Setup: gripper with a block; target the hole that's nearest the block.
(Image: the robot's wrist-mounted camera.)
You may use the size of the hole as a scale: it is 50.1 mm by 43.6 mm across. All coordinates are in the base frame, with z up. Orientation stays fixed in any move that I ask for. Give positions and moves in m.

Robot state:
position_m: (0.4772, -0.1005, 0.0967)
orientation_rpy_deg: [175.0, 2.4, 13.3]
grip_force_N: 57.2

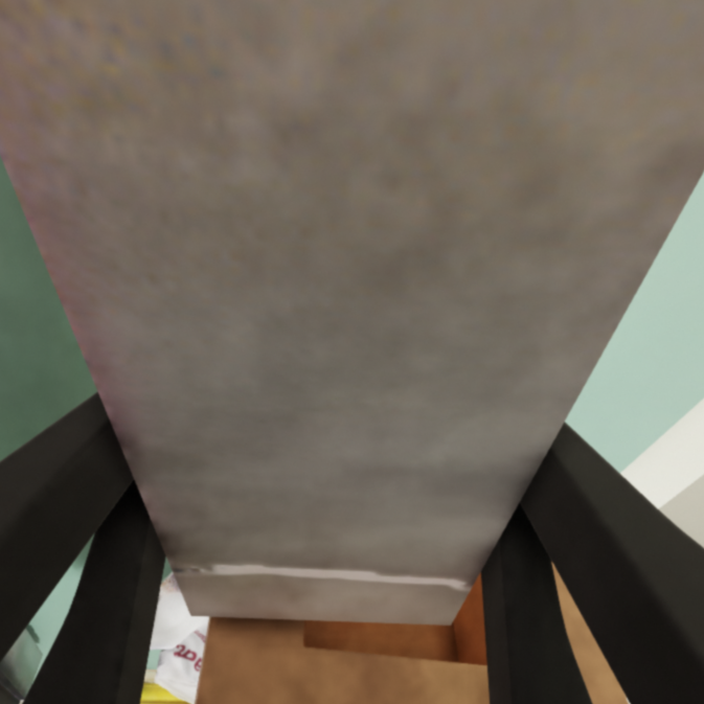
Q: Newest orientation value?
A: [175.0, 2.4, 13.3]

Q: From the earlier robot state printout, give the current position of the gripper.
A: (0.4772, -0.1005, 0.0967)
